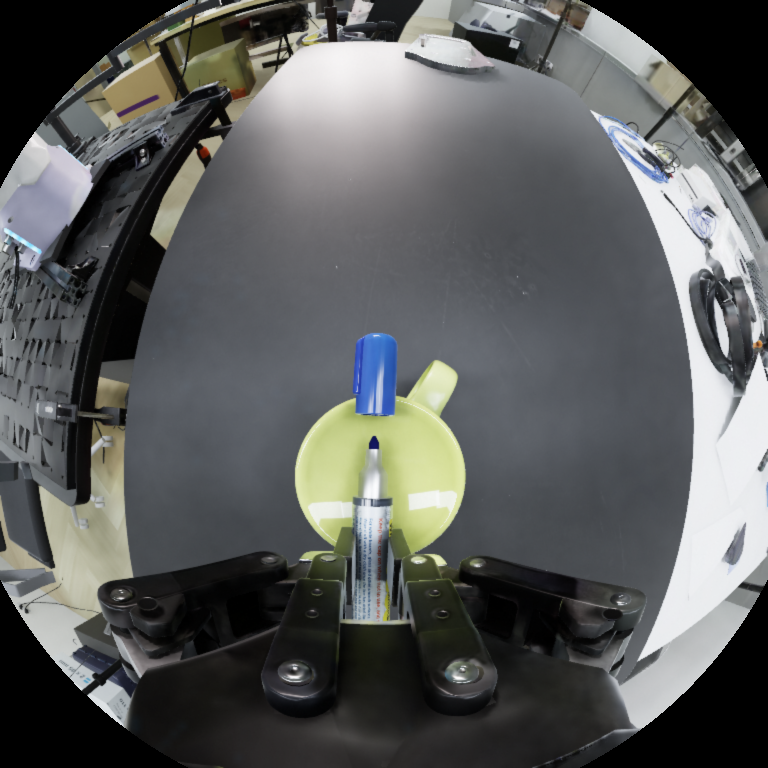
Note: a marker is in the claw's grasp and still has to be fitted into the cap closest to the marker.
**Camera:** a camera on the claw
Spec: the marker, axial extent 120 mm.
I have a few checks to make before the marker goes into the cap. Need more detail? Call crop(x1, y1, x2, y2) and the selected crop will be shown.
crop(330, 400, 430, 500)
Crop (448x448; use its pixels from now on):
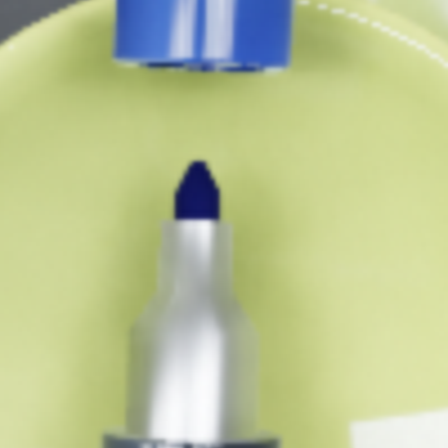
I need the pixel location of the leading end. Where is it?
[198, 159]
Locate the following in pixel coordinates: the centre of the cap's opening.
[201, 67]
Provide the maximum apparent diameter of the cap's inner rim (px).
132 px
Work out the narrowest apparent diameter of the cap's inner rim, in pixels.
7 px
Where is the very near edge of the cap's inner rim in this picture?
[201, 63]
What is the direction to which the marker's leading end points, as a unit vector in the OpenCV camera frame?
[0.02, -0.96, 0.26]
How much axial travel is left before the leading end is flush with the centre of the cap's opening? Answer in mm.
9.2 mm
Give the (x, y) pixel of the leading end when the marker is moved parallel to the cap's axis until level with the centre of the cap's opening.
[202, 68]
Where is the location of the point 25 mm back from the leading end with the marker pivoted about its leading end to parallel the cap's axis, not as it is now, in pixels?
[188, 405]
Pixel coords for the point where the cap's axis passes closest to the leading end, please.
[197, 159]
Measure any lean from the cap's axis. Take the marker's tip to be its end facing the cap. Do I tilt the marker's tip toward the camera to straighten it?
Yes.
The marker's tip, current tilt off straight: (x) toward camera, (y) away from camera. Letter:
y
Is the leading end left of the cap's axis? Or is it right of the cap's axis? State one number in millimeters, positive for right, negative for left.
0.1
